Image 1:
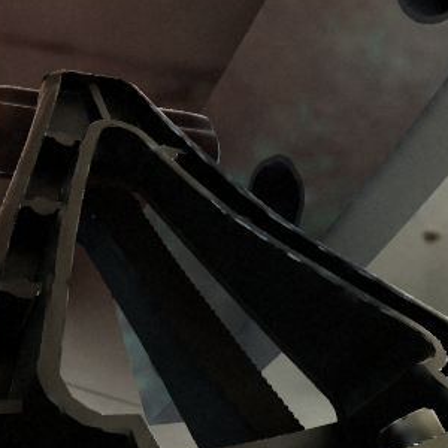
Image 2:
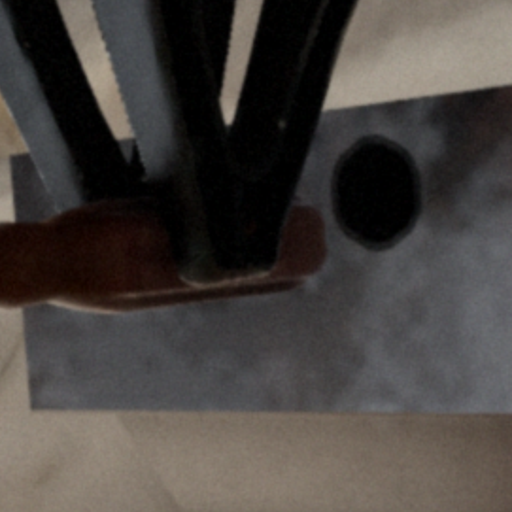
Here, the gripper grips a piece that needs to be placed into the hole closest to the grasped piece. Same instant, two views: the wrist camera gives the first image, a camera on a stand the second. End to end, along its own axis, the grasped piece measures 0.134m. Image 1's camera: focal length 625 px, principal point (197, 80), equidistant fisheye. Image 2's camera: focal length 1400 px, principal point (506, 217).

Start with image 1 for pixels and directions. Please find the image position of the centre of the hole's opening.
(272, 202)

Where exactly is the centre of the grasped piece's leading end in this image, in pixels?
(205, 156)

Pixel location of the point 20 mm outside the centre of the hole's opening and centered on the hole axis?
(177, 194)

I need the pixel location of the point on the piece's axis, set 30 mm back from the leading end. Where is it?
(37, 136)

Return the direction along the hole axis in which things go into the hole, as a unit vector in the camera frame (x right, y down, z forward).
[0.85, 0.17, 0.49]

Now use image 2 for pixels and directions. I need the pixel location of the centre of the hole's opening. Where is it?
(375, 192)

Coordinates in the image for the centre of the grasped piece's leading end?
(298, 239)

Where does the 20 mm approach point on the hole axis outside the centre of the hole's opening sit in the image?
(287, 197)

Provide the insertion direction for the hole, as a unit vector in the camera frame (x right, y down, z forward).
[0.53, -0.04, 0.85]

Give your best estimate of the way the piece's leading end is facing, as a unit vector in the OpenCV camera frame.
[0.51, -0.04, 0.86]

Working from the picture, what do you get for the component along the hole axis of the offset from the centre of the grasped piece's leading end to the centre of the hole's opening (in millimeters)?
14.2 mm

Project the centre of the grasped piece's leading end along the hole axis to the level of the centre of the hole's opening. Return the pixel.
(359, 234)

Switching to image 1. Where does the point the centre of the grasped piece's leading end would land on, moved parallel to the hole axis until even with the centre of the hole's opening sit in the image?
(270, 164)

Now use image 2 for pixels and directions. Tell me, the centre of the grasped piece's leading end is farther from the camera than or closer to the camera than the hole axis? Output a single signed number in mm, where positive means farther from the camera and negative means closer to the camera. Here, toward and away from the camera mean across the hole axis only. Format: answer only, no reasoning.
3.6

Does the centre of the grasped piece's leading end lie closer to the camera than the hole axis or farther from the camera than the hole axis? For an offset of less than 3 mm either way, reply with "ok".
farther
